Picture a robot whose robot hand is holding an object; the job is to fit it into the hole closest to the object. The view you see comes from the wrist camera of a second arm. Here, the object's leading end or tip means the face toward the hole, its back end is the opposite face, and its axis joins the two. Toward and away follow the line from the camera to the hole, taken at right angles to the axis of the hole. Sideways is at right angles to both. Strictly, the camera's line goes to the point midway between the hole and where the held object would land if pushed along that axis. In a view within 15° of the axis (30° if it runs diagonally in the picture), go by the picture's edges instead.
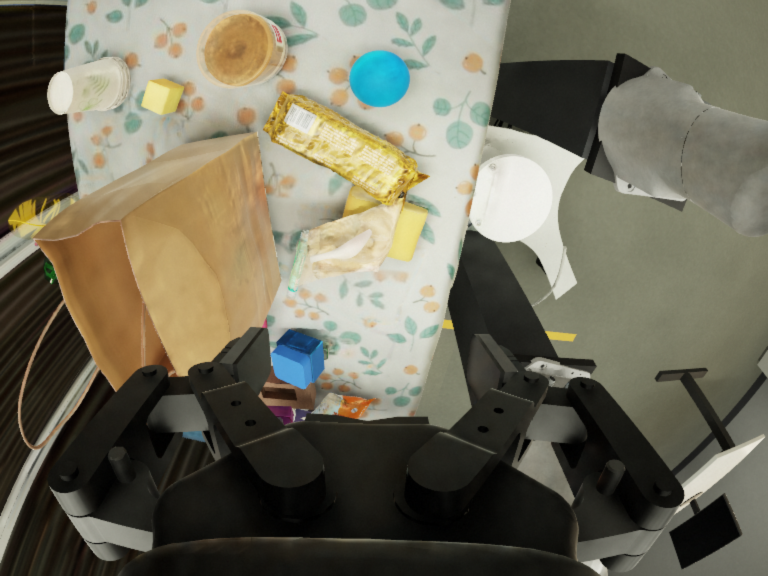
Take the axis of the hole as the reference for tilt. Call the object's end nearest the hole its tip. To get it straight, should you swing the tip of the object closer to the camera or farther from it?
farther

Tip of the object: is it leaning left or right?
Left.

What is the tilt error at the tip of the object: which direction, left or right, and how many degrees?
Left, 7°

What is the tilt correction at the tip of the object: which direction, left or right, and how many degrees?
Right, 7°
